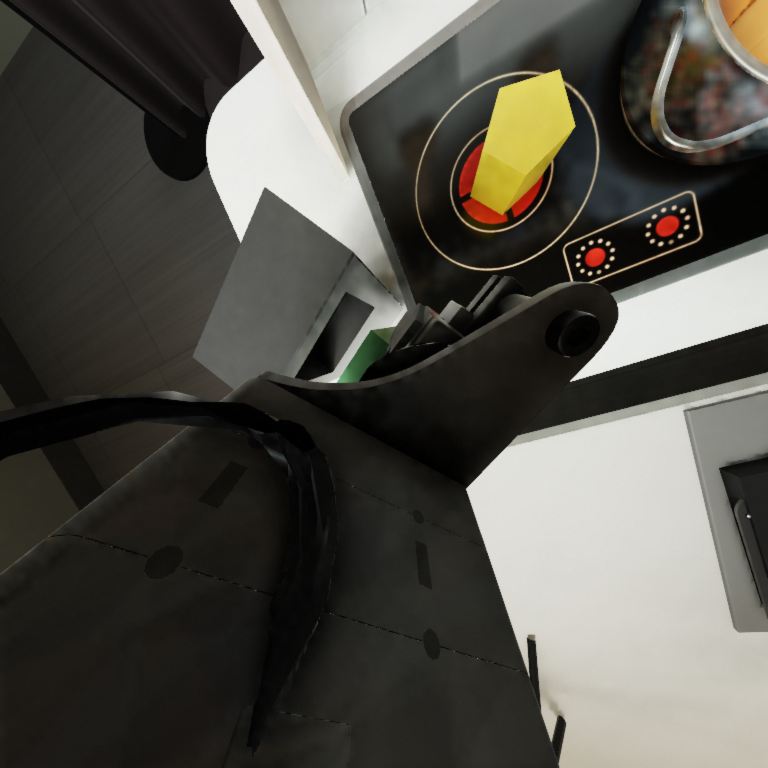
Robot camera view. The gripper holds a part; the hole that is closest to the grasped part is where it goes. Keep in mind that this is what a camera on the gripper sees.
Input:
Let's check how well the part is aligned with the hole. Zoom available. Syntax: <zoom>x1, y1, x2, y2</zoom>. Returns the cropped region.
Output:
<zoom>290, 200, 520, 430</zoom>
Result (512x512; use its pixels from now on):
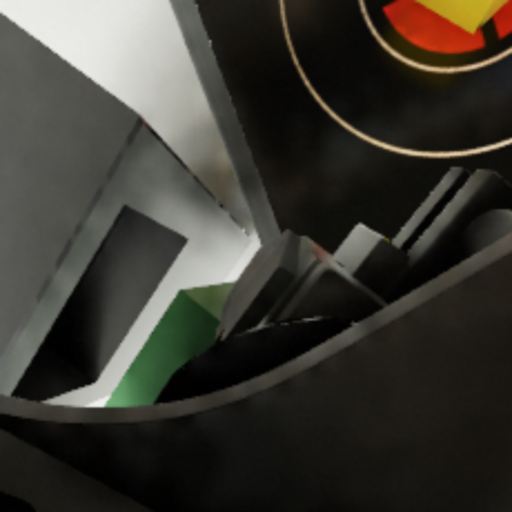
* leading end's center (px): [161, 360]
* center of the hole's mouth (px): [106, 316]
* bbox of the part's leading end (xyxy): [69, 280, 237, 458]
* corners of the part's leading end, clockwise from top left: [179, 288], [237, 280], [150, 405], [69, 458]
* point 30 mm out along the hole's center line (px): [229, 409]
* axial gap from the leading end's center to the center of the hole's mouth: 13.2 mm
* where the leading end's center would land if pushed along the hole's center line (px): [109, 321]
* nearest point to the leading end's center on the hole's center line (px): [160, 356]
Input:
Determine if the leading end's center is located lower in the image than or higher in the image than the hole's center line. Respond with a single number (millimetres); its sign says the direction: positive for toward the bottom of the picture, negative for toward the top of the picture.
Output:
0.5
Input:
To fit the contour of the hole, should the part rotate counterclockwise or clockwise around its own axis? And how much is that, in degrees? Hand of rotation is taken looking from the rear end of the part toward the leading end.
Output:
clockwise, 7°
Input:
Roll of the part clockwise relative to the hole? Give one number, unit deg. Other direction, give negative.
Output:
-7
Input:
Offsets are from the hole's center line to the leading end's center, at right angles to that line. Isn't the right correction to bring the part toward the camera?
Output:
Yes
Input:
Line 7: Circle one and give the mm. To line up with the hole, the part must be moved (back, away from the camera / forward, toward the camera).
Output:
Forward, toward the camera, 3.8 mm
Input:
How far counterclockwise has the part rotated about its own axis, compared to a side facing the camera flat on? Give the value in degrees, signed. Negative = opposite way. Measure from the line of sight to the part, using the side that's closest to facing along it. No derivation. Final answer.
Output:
22
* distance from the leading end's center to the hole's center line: 3.8 mm
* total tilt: 2°
